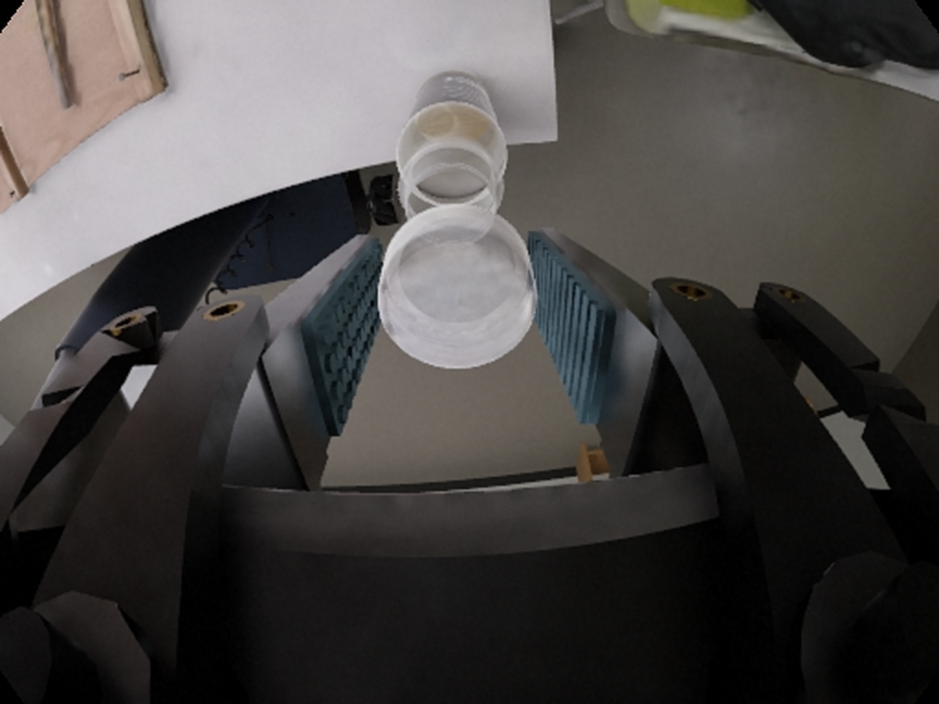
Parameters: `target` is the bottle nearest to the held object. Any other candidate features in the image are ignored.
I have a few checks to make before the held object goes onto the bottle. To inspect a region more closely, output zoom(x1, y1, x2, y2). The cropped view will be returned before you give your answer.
zoom(320, 90, 590, 360)
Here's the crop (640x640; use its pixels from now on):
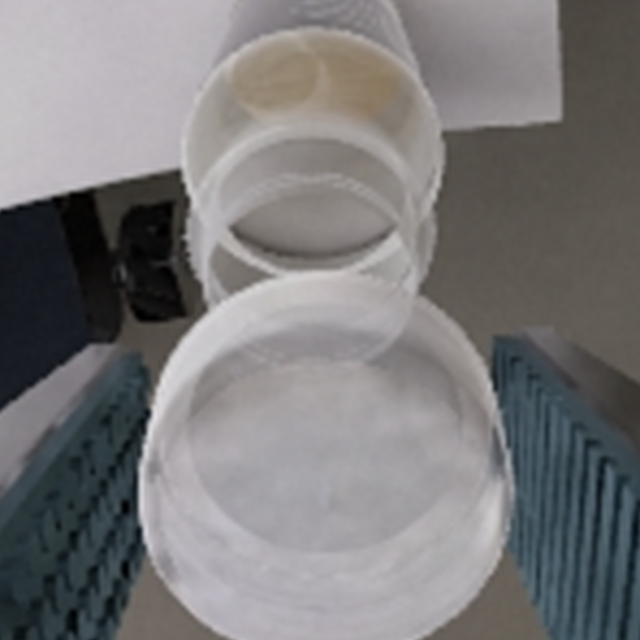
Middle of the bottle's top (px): [310, 281]
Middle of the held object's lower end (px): [325, 435]
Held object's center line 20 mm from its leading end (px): [325, 517]
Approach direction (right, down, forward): [-0.04, -0.75, 0.66]
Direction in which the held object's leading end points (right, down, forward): [-0.03, -0.59, 0.80]
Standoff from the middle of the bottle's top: 3.79 cm
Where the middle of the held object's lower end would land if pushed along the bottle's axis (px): [321, 290]
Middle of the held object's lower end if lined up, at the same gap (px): [311, 425]
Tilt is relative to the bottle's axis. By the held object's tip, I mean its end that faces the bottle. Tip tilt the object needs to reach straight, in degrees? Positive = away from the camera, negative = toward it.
-12°
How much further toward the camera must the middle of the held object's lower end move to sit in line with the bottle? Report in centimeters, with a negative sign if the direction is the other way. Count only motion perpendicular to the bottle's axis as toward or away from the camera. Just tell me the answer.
0.16
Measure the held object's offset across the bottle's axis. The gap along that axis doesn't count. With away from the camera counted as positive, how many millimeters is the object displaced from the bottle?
1.6 mm
